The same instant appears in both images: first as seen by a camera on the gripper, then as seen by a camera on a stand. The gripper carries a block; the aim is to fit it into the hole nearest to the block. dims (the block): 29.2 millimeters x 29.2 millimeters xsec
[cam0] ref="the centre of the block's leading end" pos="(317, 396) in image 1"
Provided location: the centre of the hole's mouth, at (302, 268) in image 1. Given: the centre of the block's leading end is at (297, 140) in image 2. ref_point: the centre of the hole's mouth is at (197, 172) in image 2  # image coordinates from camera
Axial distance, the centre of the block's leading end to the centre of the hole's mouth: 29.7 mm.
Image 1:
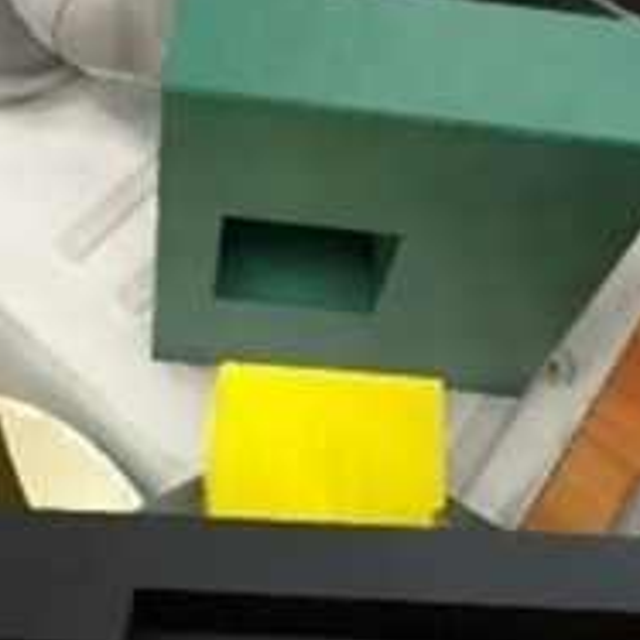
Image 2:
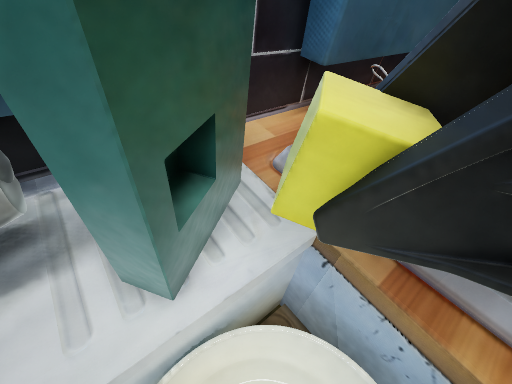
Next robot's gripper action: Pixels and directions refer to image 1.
Swing the block's tail end 9° toward the camera, pivoting on its leading end. Move the block 3 mm left and 20 mm away from the camera. Then guide it straight in.

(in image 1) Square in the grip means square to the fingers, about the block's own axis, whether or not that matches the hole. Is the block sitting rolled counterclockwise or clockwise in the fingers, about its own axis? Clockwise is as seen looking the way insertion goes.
Clockwise

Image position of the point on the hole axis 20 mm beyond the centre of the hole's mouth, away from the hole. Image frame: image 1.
(294, 382)

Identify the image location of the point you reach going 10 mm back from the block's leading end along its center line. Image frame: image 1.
(313, 473)

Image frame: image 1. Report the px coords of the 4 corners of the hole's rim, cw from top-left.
(222, 214), (403, 235), (372, 315), (211, 298)

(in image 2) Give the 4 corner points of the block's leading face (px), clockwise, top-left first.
(325, 69), (318, 109), (269, 213), (287, 156)

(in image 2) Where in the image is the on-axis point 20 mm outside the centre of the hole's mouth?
(253, 188)

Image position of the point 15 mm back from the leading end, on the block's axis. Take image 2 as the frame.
(351, 161)

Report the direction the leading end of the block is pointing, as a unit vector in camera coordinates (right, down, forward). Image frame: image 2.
[-0.93, -0.36, 0.02]

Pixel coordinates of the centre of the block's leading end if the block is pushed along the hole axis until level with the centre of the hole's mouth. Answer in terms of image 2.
(194, 114)

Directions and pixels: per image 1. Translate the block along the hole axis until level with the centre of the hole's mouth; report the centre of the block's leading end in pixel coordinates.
(326, 211)

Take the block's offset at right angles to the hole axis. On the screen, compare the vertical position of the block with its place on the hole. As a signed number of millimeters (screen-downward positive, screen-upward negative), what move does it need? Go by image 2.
+17 mm

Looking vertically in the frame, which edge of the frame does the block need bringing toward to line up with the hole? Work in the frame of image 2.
The bottom edge
